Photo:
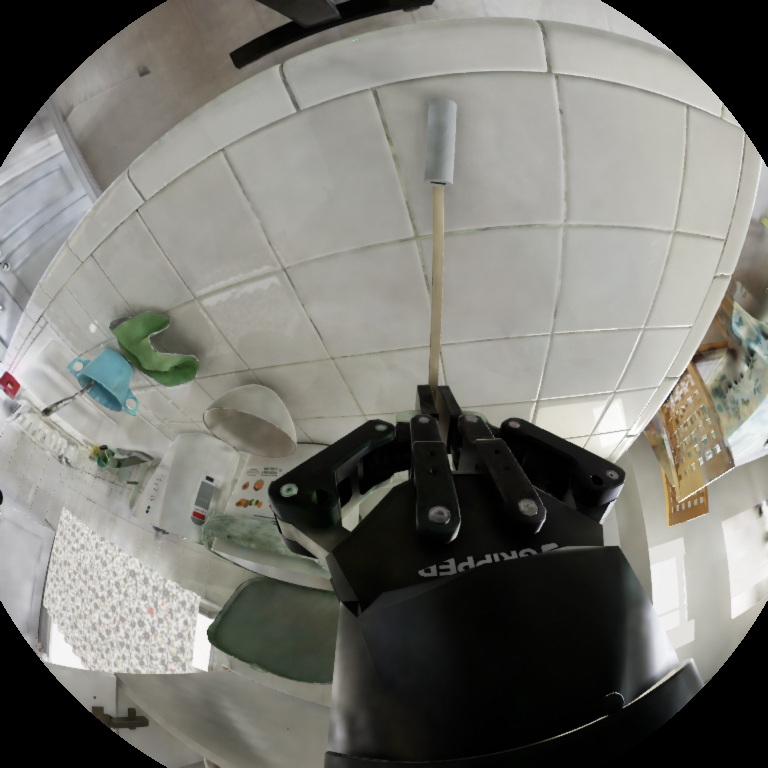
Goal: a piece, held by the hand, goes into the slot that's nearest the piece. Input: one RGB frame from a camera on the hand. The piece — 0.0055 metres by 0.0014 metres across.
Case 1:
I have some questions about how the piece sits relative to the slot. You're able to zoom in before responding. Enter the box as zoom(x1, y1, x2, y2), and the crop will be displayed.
zoom(380, 160, 480, 260)
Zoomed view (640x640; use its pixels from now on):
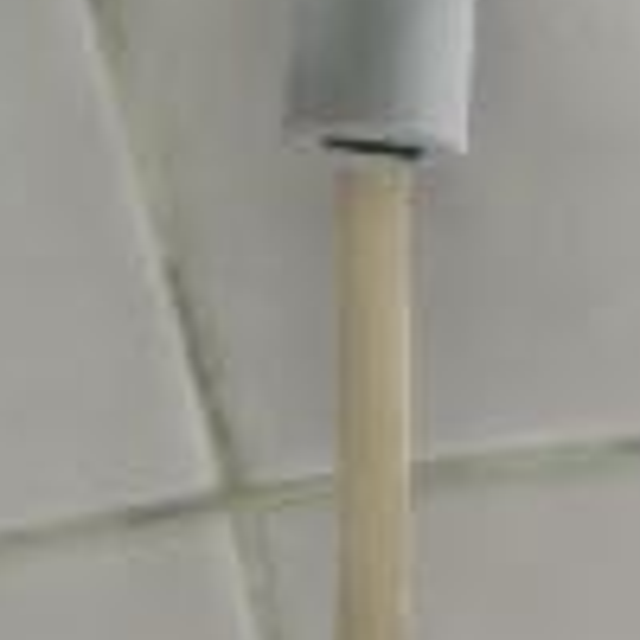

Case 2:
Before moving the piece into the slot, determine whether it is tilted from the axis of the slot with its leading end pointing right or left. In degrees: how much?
Left, 4°

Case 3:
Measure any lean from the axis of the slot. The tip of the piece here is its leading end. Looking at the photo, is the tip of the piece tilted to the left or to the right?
To the left.

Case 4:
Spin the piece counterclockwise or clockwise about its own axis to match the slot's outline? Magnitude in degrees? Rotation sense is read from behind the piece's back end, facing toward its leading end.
Can't tell exactly from this view: probably between 32° clockwise and 11° counterclockwise. A closer look or another angle would help.

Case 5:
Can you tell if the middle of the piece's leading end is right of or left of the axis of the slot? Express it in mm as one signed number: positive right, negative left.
0.0

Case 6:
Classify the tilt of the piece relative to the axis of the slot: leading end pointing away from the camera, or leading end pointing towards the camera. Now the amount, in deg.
Away, 2°

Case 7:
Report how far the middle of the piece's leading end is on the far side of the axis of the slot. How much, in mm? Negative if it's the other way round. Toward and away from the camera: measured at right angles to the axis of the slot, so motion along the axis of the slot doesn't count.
-3.6

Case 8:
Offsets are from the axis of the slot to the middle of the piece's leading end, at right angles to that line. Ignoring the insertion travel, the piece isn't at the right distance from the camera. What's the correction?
Move it farther from the camera.

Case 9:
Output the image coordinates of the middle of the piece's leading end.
(370, 171)

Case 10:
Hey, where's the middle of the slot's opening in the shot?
(372, 147)

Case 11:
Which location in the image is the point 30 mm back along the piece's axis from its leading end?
(371, 525)

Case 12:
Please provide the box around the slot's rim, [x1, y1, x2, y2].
[321, 136, 424, 159]

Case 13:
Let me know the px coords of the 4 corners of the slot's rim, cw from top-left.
(325, 136), (424, 148), (418, 159), (321, 147)

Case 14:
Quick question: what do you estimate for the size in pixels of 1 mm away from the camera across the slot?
3.0

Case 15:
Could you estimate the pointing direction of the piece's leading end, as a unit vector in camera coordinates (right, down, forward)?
[0.00, -0.94, -0.35]

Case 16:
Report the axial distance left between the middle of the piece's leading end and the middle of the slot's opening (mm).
3.1 mm

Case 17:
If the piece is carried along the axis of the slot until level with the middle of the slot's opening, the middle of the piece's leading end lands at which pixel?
(373, 136)
